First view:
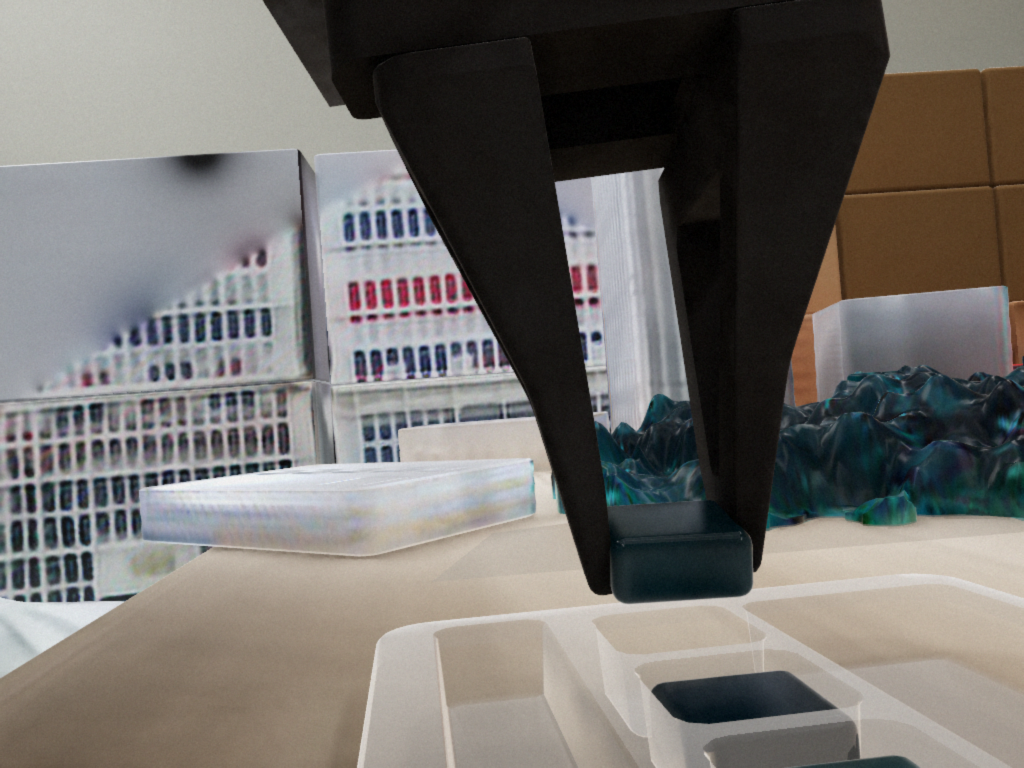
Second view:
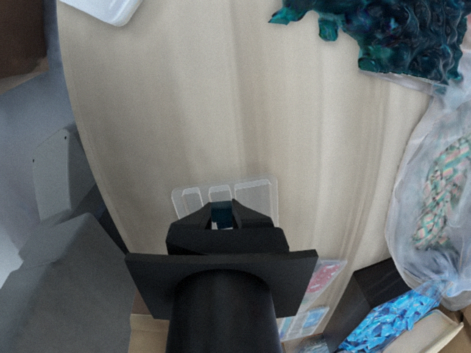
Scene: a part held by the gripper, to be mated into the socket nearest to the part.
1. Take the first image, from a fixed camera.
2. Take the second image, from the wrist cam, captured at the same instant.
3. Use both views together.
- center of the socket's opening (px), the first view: (674, 627)
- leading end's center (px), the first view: (671, 580)
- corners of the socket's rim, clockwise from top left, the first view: (589, 617), (716, 604), (772, 639), (623, 656)
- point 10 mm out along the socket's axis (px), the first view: (669, 563)
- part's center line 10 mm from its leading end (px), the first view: (669, 517)
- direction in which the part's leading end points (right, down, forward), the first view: [0.06, 0.99, 0.13]
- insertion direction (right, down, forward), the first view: [0.07, 1.00, -0.02]
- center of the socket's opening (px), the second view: (221, 201)
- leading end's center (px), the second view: (221, 208)
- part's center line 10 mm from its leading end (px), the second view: (222, 215)
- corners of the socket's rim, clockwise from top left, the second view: (207, 193), (230, 189), (233, 208), (212, 212)
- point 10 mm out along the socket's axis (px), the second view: (221, 207)
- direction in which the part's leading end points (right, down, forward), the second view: [-0.12, -0.59, 0.80]
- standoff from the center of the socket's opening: 7.9 mm
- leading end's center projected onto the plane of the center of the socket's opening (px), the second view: (220, 203)
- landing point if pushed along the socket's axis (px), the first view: (675, 631)
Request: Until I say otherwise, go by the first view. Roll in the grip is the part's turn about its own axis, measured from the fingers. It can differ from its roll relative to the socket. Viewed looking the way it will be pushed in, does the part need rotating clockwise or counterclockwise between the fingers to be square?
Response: clockwise
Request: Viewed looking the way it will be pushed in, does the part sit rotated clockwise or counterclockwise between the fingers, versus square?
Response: counterclockwise
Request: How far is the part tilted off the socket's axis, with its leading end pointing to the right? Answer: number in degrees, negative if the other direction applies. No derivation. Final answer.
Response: -2
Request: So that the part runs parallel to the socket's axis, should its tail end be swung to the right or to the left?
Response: left
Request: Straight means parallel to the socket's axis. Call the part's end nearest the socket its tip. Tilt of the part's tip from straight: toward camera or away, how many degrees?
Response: Away, 8°
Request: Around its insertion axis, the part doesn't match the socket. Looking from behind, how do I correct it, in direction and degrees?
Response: Counter-clockwise by 6°
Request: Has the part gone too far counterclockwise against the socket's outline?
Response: No
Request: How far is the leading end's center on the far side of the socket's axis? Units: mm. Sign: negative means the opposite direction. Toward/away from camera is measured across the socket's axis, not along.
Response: -2.3
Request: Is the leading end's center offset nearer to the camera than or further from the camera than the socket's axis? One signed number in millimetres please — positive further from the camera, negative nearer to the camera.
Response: -2.3
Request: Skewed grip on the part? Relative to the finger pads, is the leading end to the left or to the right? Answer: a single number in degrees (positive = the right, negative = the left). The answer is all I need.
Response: -4
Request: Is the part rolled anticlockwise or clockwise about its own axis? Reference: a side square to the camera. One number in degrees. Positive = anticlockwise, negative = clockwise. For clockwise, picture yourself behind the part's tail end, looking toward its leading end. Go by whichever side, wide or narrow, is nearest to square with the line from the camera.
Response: 11
